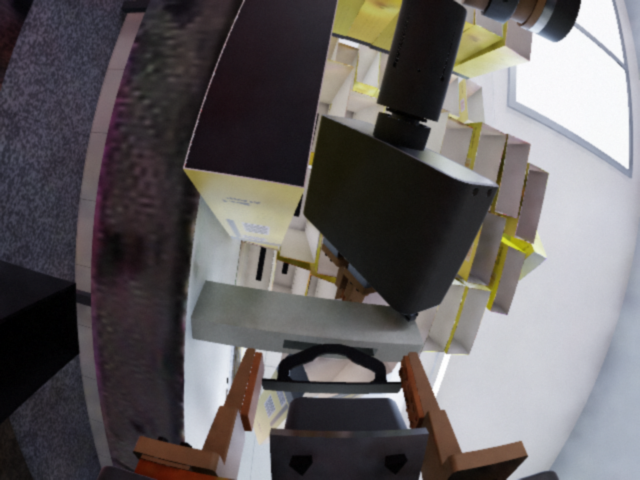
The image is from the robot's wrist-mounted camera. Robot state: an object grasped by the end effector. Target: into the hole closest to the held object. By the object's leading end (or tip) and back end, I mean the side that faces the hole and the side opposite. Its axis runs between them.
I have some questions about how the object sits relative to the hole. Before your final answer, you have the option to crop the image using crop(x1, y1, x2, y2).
crop(180, 240, 410, 470)
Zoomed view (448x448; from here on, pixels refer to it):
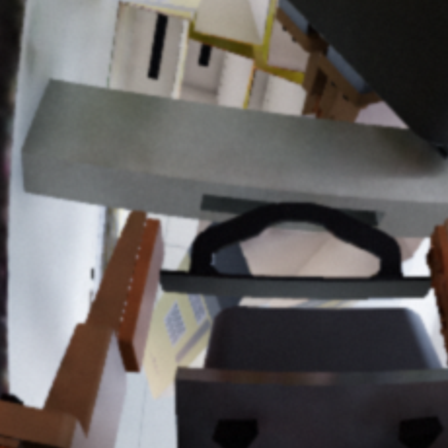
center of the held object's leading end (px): (297, 203)
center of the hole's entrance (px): (294, 212)
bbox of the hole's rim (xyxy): [199, 194, 385, 226]
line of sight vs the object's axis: 56 degrees
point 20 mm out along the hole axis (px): (299, 266)
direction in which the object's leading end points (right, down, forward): [0.03, -0.60, 0.80]
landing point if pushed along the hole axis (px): (292, 156)
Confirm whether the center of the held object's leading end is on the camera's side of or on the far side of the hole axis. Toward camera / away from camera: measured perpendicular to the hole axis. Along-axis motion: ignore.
camera's side
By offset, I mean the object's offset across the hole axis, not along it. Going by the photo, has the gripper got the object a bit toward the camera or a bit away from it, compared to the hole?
A bit toward the camera, 24 mm.
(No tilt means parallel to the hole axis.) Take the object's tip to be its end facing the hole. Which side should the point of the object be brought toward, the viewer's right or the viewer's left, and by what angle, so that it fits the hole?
The viewer's left, 5°
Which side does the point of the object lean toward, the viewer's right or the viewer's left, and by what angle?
The viewer's right, 5°
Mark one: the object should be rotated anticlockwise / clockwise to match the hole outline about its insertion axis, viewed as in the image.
clockwise
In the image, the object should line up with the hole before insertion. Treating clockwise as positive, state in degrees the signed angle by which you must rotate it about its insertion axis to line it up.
+11°
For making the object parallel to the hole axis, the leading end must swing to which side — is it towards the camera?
no
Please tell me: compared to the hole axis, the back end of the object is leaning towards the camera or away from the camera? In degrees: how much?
7 degrees away
